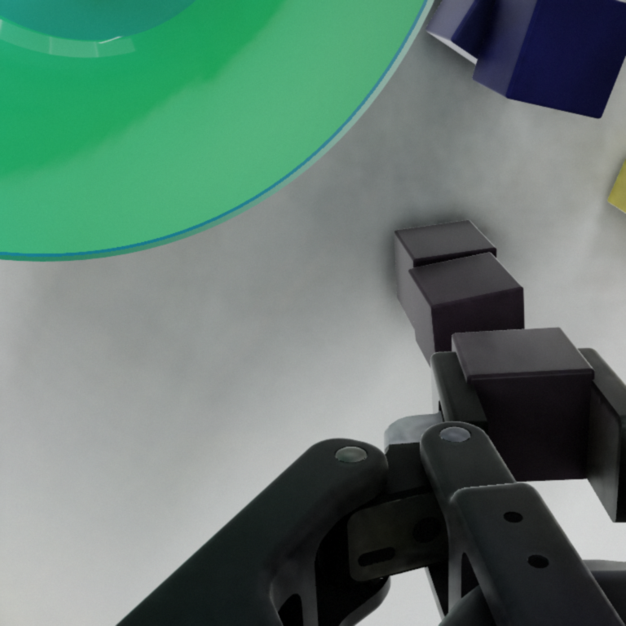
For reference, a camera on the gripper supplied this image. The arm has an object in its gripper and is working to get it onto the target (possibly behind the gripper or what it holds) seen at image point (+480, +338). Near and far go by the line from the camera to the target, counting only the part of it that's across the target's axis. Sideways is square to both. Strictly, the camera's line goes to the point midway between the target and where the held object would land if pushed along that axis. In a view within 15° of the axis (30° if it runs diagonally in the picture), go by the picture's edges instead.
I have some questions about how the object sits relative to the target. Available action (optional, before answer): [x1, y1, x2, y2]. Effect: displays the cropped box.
[286, 130, 626, 470]
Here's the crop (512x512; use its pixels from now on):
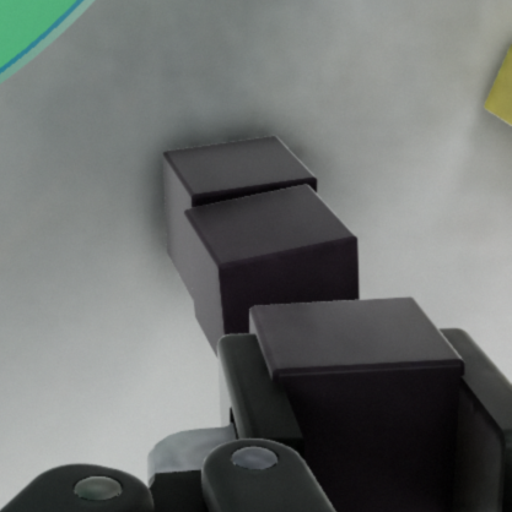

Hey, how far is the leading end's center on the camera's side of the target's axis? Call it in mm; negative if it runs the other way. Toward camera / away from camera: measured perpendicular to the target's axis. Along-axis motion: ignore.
4

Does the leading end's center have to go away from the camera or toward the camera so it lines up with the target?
Away

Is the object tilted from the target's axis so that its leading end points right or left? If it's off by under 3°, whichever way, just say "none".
Right

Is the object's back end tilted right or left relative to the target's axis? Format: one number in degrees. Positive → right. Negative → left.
-4

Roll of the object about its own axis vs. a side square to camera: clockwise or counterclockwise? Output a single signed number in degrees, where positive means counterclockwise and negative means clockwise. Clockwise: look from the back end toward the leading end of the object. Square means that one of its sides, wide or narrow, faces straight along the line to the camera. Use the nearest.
-24

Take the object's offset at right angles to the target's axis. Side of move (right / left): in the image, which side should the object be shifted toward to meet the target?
Right

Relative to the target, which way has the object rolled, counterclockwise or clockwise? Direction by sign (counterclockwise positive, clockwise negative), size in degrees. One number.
-5

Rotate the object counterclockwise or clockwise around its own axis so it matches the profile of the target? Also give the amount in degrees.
Counterclockwise, 5°

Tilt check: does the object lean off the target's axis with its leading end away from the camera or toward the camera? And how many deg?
Away, 13°

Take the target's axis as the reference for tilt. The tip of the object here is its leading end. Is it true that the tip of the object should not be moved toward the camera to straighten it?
No
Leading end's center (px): (330, 374)
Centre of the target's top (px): (293, 313)
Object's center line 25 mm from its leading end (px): (367, 449)
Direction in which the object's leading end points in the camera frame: [0.05, -0.33, 0.94]
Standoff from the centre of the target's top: 25 mm
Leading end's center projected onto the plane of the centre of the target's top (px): (278, 299)
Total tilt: 13°
